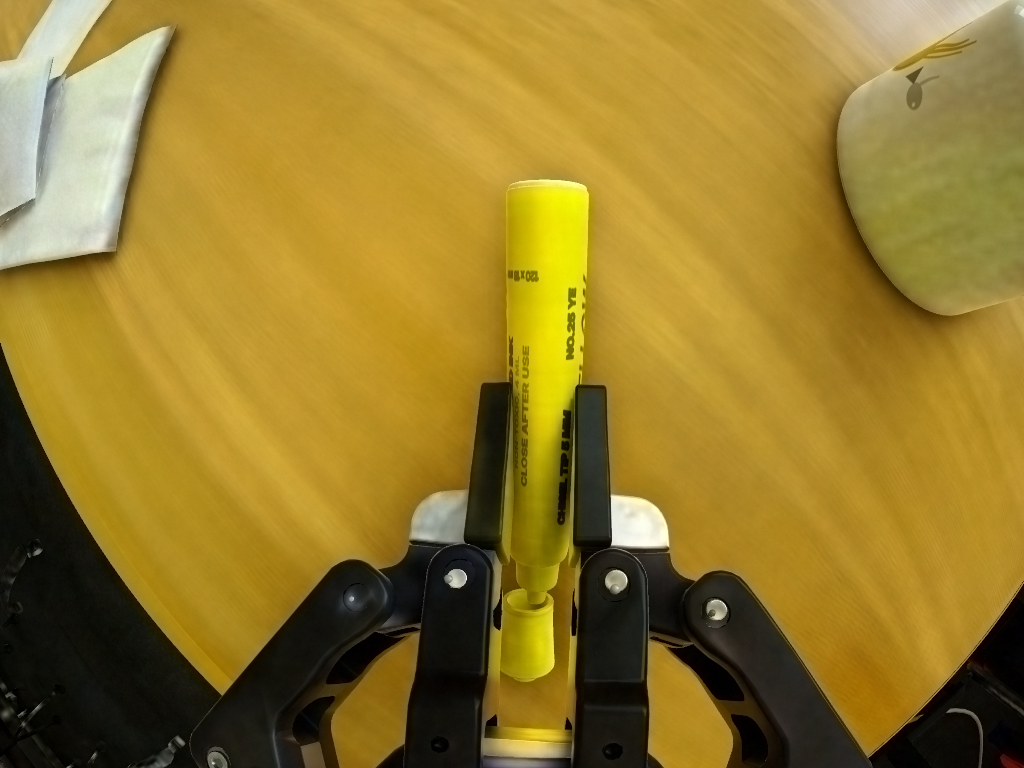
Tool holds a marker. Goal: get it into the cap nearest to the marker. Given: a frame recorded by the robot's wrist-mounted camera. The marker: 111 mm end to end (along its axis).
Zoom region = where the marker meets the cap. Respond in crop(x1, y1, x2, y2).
crop(460, 520, 610, 670)
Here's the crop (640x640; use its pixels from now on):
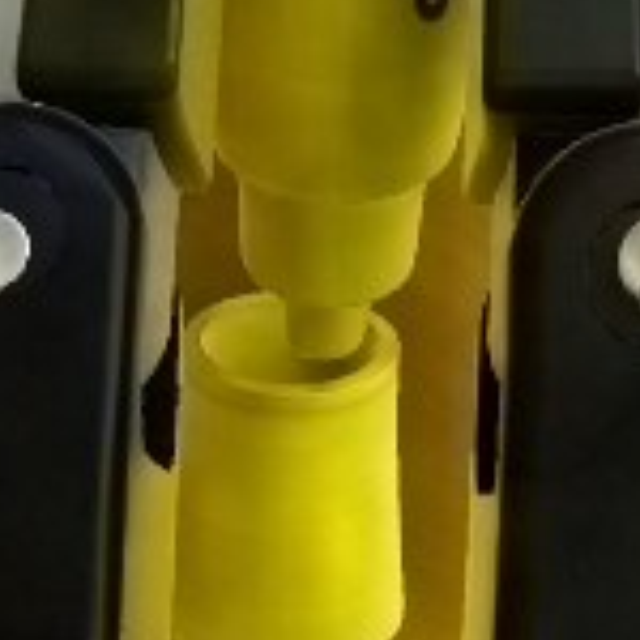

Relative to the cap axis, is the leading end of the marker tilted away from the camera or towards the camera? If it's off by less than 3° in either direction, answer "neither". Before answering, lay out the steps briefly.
If it were straight, the marker would be seen about 60° from end-on
It's seen about 49° from end-on
Its rear end leans 60 - 49 = 11° towards the camera, so its leading end points away from the camera
Answer: away

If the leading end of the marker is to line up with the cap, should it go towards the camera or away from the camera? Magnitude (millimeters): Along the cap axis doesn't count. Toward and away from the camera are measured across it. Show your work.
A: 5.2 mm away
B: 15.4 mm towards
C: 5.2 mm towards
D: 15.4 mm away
Leading end at (323, 357), cap at (290, 340)
Gap along the axis ≈ 1.7 mm
Pushed straight in, it lands at (322, 378)
Its miss has a component of 37.0 px towards the camera
Scale that way ≈ 7.1 px/mm
Offset = 37.0 / 7.1 = 5.2 mm
Answer: A
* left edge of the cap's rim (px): (201, 336)
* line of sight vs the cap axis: 60°
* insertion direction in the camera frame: [-0.02, 1.00, 0.06]
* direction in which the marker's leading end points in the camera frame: [-0.01, 0.97, 0.25]
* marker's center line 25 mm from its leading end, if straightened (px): (338, 23)
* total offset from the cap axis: 5.7 mm
